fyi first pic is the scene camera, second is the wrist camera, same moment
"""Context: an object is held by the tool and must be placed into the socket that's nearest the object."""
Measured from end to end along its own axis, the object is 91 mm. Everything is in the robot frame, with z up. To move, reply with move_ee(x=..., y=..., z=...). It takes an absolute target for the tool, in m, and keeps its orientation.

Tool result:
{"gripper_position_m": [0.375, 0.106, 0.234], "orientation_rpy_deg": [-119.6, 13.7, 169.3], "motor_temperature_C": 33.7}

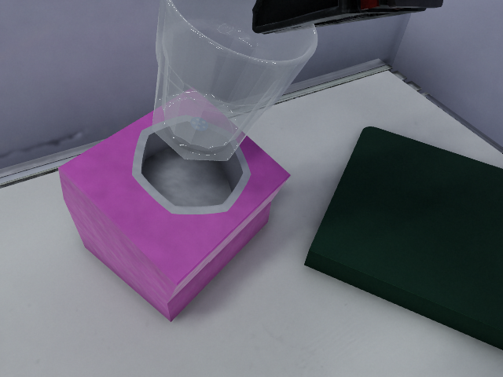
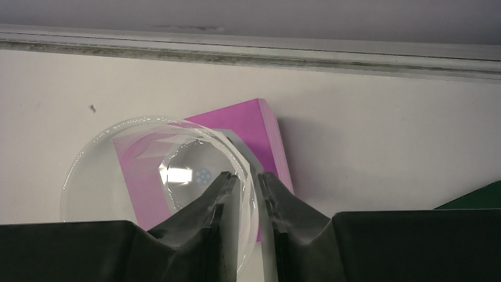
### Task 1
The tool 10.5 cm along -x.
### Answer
move_ee(x=0.270, y=0.106, z=0.234)
